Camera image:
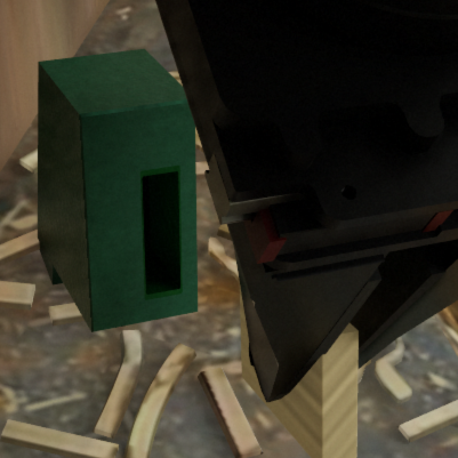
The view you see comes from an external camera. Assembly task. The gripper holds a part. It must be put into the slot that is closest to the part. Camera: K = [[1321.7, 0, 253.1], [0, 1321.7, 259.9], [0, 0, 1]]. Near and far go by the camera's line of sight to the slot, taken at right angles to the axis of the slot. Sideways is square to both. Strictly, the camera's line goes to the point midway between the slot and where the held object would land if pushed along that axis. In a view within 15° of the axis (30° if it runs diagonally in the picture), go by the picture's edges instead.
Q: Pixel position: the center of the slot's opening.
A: (161, 234)
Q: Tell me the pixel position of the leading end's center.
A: (256, 315)
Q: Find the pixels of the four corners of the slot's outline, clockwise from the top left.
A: (142, 176), (178, 170), (180, 288), (146, 295)
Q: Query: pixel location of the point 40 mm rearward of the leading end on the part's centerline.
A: (331, 393)
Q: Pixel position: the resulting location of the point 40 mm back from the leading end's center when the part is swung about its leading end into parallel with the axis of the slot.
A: (331, 408)
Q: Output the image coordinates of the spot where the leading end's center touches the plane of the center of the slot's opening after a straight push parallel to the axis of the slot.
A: (220, 270)
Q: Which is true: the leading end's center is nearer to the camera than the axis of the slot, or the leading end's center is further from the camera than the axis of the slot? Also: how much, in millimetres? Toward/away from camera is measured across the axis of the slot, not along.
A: further, 18.3 mm
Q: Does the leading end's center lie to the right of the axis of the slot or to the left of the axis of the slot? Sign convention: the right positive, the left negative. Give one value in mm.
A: 5.5
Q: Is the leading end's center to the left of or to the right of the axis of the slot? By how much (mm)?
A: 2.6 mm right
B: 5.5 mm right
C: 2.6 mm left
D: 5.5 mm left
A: B
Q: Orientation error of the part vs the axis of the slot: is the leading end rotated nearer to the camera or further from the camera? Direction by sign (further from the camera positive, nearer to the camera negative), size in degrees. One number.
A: 4.2
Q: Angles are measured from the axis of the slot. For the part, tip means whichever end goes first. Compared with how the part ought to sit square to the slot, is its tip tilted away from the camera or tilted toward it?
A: Away from the camera
